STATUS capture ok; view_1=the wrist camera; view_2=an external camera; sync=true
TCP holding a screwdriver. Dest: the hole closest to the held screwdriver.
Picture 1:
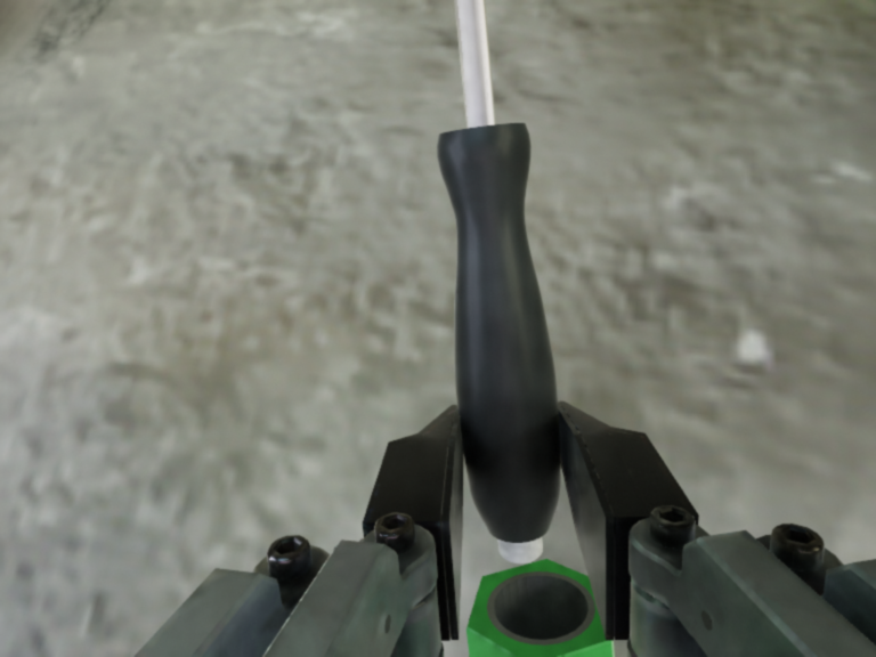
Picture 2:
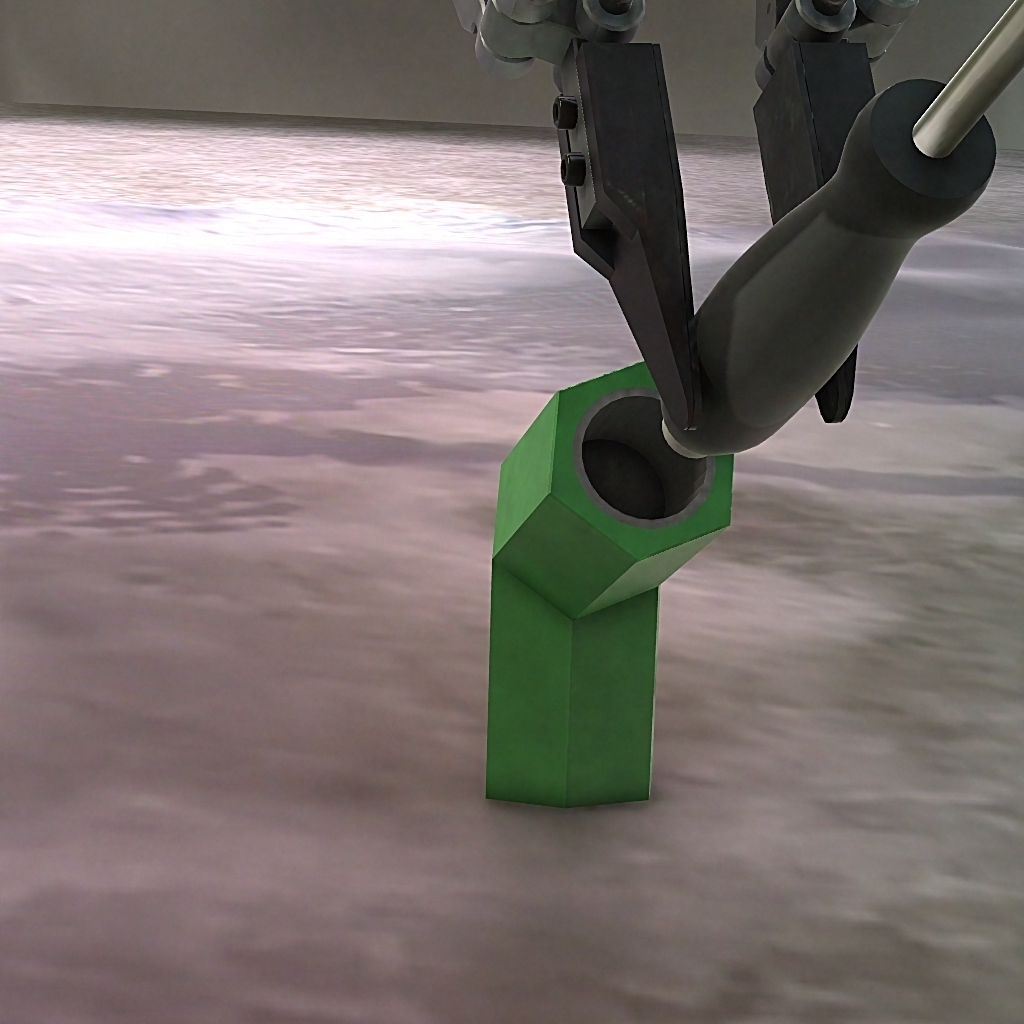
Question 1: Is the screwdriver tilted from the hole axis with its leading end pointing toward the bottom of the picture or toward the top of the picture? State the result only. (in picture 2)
Down
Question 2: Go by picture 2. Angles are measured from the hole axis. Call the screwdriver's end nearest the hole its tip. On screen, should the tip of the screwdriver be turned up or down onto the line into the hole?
up
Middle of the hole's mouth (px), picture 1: (540, 605)
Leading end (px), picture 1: (520, 550)
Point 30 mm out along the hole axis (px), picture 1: (529, 491)
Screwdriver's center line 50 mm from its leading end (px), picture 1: (502, 351)
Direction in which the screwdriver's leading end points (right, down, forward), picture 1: [0.12, 0.96, 0.26]
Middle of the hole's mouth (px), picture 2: (644, 457)
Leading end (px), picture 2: (690, 430)
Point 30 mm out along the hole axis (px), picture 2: (702, 396)
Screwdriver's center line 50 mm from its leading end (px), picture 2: (800, 299)
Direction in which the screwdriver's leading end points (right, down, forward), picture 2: [-0.24, 0.34, 0.91]
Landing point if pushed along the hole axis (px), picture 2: (663, 458)
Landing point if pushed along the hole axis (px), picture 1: (526, 604)
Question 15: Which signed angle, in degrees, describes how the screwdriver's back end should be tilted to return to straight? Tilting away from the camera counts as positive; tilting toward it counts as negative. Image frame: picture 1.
+3°
